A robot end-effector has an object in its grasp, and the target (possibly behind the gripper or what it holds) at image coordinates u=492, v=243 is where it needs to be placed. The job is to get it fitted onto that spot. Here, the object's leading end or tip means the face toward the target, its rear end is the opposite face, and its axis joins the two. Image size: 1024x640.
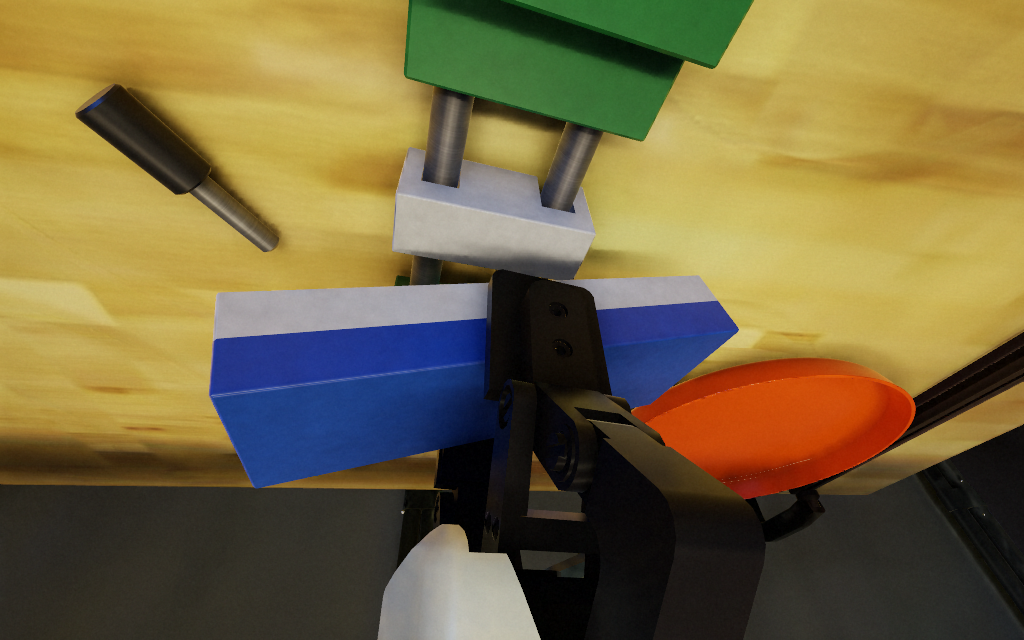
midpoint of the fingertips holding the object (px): (506, 339)

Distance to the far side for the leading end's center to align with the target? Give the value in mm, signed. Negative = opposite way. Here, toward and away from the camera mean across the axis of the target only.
-15

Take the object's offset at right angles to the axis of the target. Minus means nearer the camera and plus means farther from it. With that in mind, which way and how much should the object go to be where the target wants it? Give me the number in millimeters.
-15 mm
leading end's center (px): (495, 334)

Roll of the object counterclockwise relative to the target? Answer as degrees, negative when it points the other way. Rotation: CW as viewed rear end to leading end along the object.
-4

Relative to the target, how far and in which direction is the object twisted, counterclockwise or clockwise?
It's twisted 4° clockwise.
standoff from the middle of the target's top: 35 mm

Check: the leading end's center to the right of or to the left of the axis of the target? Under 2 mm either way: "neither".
neither
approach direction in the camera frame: [-0.04, -0.75, 0.66]
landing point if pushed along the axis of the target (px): (494, 270)

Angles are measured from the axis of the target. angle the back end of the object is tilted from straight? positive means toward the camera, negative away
-8°

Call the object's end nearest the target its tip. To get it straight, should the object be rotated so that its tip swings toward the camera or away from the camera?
Away from the camera
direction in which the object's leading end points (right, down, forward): [-0.32, -0.79, 0.52]
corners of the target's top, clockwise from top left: (393, 193), (597, 231), (572, 283), (391, 254)
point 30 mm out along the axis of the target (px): (493, 296)
